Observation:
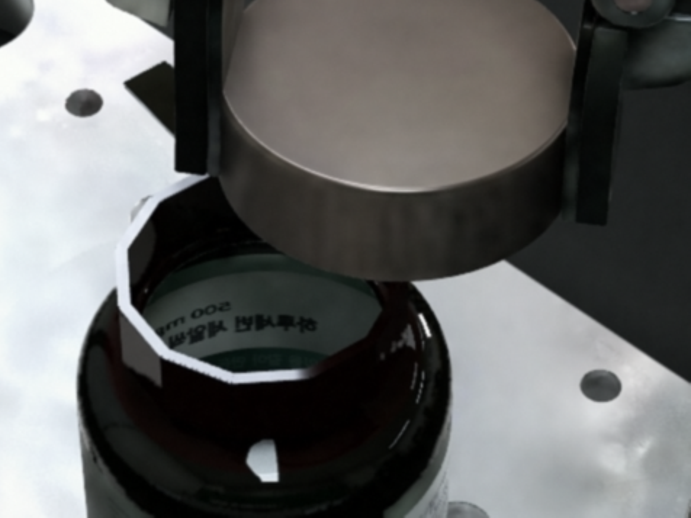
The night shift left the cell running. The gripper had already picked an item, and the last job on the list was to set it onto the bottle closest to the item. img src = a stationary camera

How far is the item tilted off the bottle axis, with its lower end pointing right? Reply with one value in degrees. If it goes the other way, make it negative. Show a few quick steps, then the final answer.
Lower end at (395, 159)
10 mm back along its center line: (397, 109)
If it were straight, that would be at (395, 114)
The difference has a component of 1.3 px right
At about 6.68 px/mm, that's 1.3 / 6.68 = 0.2 mm
Its tail end leans asin(0.2 / 10) = 1° that way, so its lower end points left
=> -1
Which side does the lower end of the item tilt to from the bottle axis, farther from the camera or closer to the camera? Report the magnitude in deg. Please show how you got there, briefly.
If it were straight, the item would be seen about 42° from end-on
It's seen about 48° from end-on
Its tail end leans 48 - 42 = 6° farther from the camera, so its lower end points closer to the camera
=> 6° closer
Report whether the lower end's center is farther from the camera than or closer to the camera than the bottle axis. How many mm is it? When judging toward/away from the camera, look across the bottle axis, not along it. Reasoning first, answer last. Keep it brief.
Lower end at (395, 159), bottle at (260, 267)
Gap along the axis ≈ 36.8 mm
Pushed straight on, it lands at (392, 312)
Its miss has a component of 45.5 px closer to the camera
Scale that way ≈ 4.75 px/mm
Offset = 45.5 / 4.75 = 9.6 mm
=> 9.6 mm closer
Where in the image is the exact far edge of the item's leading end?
(391, 45)
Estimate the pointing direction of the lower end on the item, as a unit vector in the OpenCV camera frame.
[0.00, 0.75, 0.67]
